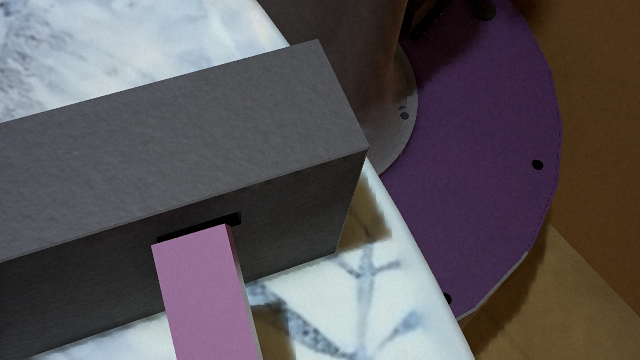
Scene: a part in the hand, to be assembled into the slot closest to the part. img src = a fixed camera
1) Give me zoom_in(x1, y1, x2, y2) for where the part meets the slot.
zoom_in(40, 110, 290, 360)
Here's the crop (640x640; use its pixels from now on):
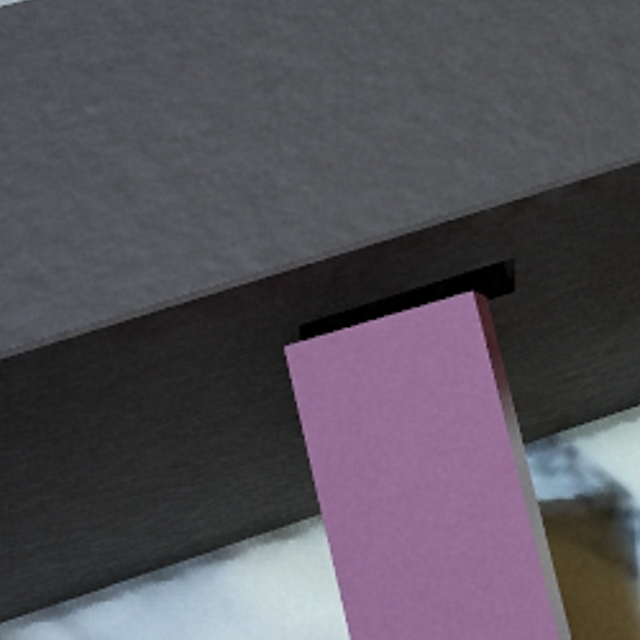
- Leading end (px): (386, 321)
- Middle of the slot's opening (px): (410, 308)
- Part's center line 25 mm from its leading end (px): (445, 571)
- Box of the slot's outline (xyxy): [298, 256, 516, 359]
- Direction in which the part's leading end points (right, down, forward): [-0.26, -0.94, 0.20]
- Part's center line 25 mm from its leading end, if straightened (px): (469, 553)
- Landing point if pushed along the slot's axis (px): (365, 263)

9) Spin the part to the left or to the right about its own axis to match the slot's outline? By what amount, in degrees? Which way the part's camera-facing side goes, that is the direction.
Right, 19.7°

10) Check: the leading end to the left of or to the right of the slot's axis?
Left

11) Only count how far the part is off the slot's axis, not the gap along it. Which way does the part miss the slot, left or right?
left

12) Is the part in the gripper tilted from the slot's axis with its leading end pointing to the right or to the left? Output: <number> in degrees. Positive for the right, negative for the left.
6.3

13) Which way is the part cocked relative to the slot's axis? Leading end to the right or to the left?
Right

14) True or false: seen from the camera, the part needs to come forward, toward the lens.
False

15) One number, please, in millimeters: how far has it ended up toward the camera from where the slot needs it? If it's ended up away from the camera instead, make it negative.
+14.6 mm

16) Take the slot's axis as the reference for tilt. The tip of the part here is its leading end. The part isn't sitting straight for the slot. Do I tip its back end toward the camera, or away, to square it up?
Toward

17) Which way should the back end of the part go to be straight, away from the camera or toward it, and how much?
Toward the camera, 12.4 degrees.
